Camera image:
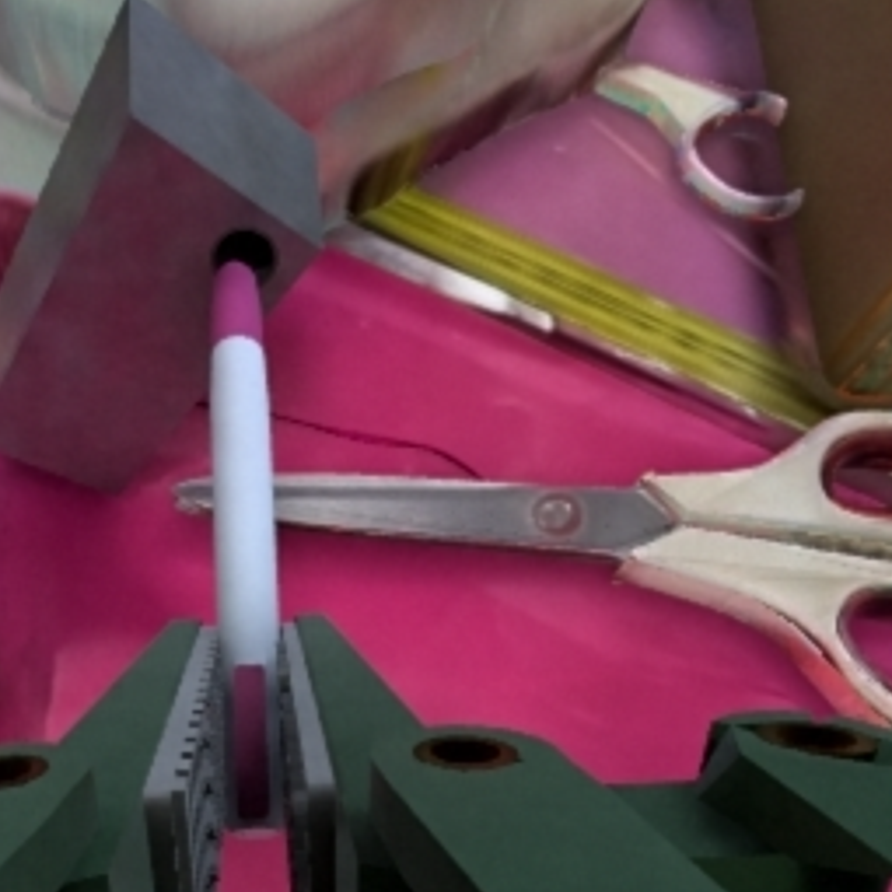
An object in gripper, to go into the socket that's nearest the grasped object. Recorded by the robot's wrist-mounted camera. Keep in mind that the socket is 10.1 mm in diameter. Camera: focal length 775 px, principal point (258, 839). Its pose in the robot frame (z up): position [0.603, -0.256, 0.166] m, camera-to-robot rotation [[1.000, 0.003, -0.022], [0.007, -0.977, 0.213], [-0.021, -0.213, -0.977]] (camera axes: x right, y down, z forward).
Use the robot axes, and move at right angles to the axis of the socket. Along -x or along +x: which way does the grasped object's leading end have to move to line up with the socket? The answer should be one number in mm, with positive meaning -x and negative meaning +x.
-1.7
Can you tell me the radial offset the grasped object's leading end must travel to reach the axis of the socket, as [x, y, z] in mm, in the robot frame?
[1.7, 0.1, -0.3]
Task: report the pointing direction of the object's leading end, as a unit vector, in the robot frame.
[-0.05, 1.00, 0.00]
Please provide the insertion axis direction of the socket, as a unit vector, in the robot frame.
[-0.05, 1.00, 0.00]
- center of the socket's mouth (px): (244, 260)
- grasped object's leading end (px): (234, 272)
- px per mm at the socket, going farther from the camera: 5.6
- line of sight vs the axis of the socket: 41°
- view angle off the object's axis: 41°
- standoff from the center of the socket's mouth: 2.7 mm
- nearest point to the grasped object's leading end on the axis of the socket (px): (245, 273)
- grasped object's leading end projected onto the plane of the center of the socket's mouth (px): (234, 259)
